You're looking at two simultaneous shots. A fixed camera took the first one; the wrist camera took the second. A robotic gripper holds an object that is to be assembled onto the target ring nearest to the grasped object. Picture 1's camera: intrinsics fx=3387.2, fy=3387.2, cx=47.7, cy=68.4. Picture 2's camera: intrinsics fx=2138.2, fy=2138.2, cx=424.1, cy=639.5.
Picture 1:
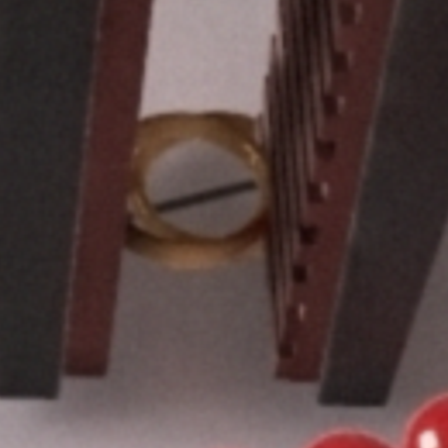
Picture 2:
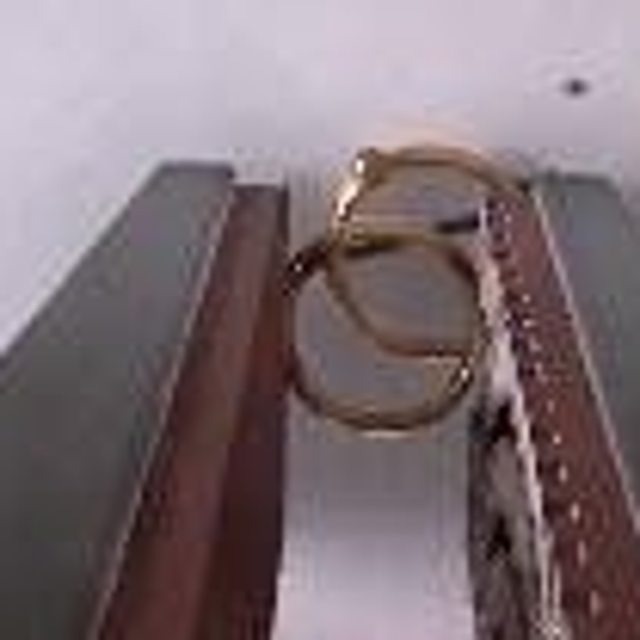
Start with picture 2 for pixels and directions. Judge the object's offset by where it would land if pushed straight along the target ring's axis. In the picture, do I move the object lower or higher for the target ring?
Move it higher in the picture.

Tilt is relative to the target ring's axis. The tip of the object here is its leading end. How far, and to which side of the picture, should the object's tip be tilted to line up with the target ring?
4° to the right

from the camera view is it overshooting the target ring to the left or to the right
to the left

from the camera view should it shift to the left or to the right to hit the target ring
to the right

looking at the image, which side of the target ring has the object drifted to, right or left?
left
